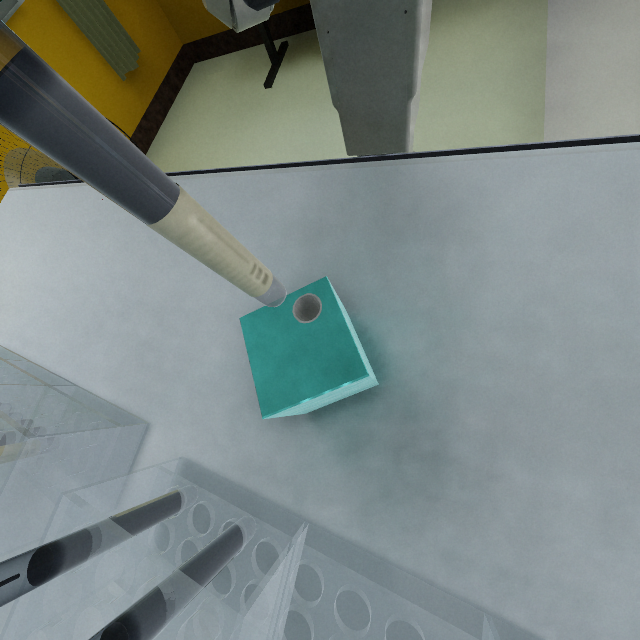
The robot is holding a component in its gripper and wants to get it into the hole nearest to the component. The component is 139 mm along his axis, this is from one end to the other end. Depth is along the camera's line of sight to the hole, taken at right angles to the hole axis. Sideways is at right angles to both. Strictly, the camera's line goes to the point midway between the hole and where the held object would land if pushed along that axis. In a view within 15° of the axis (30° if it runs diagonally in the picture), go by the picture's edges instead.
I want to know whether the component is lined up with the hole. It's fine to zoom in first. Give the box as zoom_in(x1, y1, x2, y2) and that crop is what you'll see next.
zoom_in(190, 200, 370, 380)
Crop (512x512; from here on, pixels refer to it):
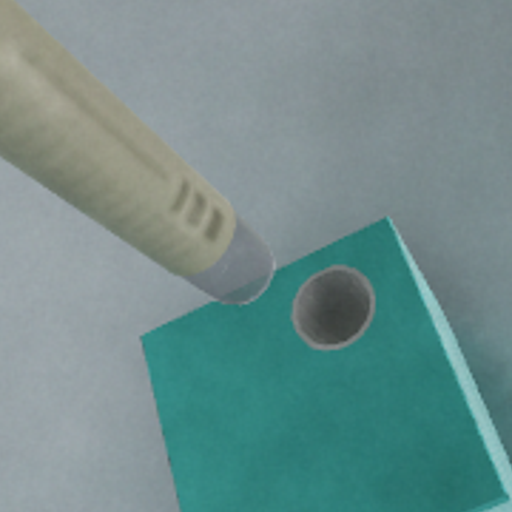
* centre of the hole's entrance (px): [332, 307]
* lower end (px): [247, 275]
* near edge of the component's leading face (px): [268, 296]
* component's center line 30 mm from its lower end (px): [64, 128]
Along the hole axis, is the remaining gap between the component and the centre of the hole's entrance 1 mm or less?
no
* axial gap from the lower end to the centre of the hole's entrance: 1.2 cm
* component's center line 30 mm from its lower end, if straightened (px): [85, 134]
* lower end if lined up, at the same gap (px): [298, 272]
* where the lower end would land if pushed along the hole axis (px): [286, 309]
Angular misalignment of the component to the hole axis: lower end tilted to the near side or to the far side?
near side
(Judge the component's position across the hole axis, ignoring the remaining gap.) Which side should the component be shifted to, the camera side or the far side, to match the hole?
The camera side, 5 mm.
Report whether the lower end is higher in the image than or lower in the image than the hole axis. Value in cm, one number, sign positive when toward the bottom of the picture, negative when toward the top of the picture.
0.5
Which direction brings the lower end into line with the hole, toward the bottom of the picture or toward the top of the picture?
up
